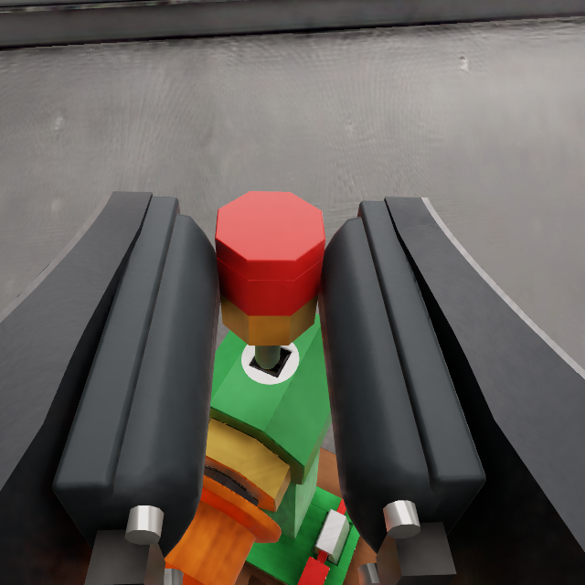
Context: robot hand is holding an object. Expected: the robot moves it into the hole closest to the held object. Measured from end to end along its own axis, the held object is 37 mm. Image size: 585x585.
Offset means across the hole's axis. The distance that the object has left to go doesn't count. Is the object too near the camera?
Yes
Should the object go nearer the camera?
No
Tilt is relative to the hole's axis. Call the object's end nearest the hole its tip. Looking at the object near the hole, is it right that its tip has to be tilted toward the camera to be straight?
No
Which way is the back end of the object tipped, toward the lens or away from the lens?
Away from the lens
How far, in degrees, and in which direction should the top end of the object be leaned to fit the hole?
3° to the left
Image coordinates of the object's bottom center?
[267, 362]
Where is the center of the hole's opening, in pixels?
[270, 358]
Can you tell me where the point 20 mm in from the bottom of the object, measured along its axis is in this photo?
[268, 298]
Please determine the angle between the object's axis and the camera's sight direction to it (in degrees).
34
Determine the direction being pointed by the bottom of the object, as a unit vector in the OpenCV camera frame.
[-0.05, 0.67, 0.74]
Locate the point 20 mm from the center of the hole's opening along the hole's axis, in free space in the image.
[266, 305]
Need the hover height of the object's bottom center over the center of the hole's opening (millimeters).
7.7
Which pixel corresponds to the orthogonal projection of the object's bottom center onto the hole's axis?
[269, 339]
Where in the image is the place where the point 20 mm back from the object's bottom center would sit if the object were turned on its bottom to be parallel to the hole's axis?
[262, 304]
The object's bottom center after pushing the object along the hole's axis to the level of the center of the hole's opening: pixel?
[268, 380]
